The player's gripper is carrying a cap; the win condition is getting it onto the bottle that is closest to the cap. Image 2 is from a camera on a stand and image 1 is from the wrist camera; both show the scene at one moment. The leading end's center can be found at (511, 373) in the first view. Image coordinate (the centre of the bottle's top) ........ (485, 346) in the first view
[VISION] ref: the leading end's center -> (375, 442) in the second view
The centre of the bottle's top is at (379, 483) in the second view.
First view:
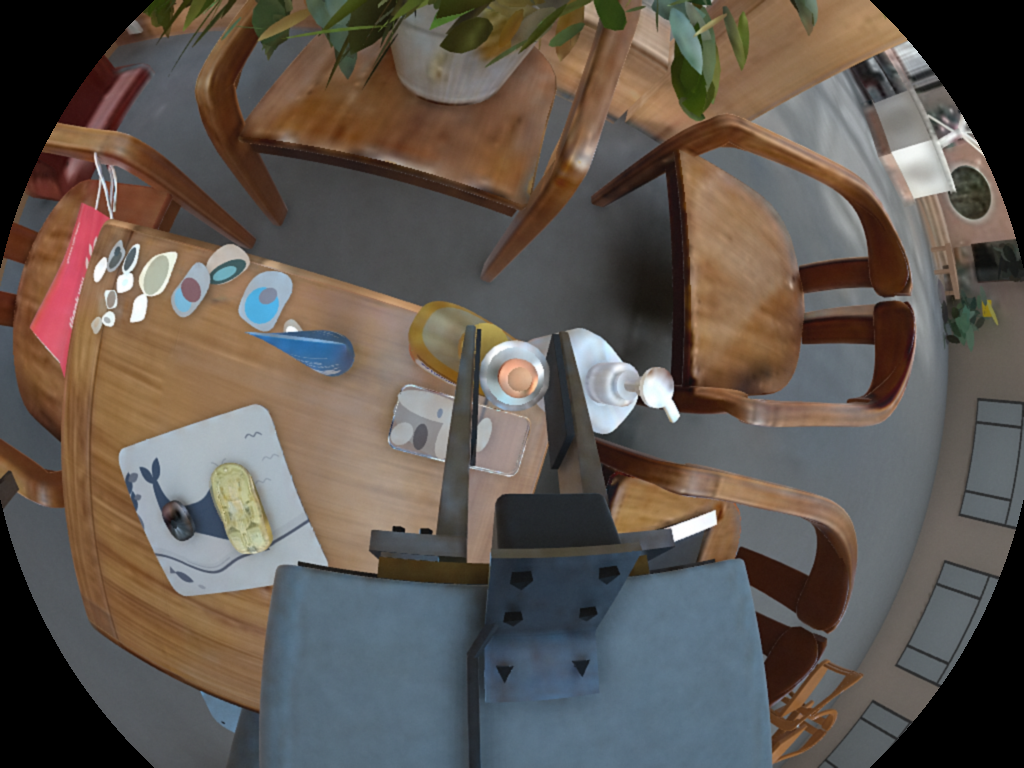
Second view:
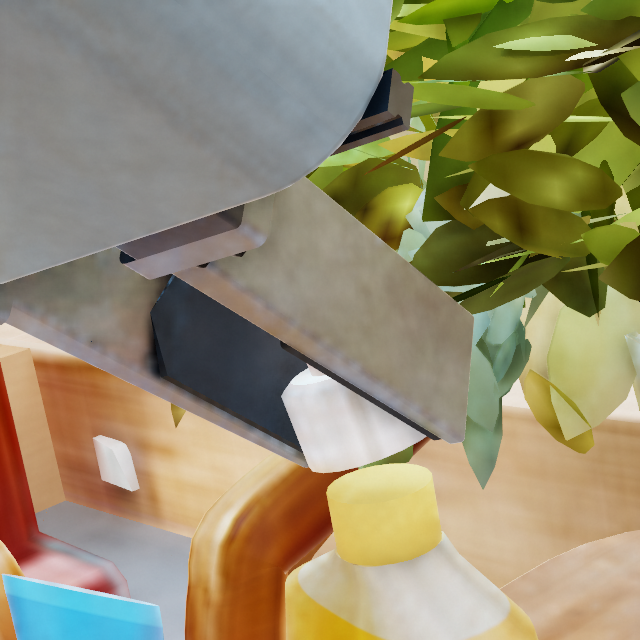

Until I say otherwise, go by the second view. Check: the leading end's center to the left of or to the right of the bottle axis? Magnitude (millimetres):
right, 0.8 mm
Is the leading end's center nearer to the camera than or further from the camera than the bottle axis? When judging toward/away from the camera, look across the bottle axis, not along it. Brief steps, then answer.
The second view: leading end at (375, 442), bottle at (379, 483)
The first view: leading end at (511, 373), bottle at (485, 346)
Let g be the gap along the axis, d the offset away from the second view's camera, and s the offset to the right in the second view
s ≈ 0.8 mm
In the second view it looks 8.9 mm out along the axis: 0.94 g + 0.34 d = 8.9
In the first view it looks 15.5 mm across the axis (down is positive): -0.95 d - 0.3 s = 15.5
Solving: g = 15.5 mm, d = -16.6 mm
=> nearer
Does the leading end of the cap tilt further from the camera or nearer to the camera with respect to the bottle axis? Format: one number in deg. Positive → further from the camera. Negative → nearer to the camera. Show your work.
If it were straight, the cap would be seen about 72° from end-on
It's seen about 76° from end-on
Its back end leans 76 - 72 = 4° further from the camera, so its leading end points nearer to the camera
=> -4
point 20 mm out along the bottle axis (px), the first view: (494, 344)
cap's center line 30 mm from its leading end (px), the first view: (518, 378)
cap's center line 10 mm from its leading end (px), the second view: (359, 400)
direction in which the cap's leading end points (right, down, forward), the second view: [0.36, 0.92, 0.15]
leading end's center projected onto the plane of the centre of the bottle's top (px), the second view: (387, 507)
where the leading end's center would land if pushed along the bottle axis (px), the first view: (503, 373)
